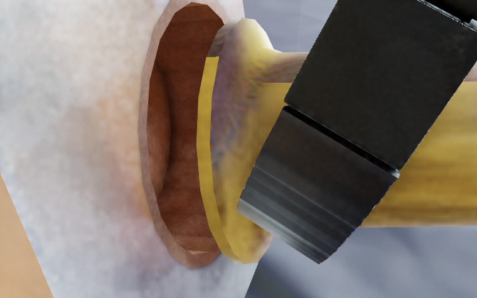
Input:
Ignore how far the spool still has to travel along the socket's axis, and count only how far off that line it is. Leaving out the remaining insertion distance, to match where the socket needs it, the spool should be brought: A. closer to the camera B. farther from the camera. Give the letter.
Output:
A

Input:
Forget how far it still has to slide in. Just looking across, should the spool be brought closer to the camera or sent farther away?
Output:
closer

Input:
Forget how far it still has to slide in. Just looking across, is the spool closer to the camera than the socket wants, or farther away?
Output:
farther away

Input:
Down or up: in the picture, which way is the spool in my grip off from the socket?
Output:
down

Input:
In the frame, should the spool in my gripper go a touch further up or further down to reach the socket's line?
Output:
up

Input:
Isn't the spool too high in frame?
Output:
No
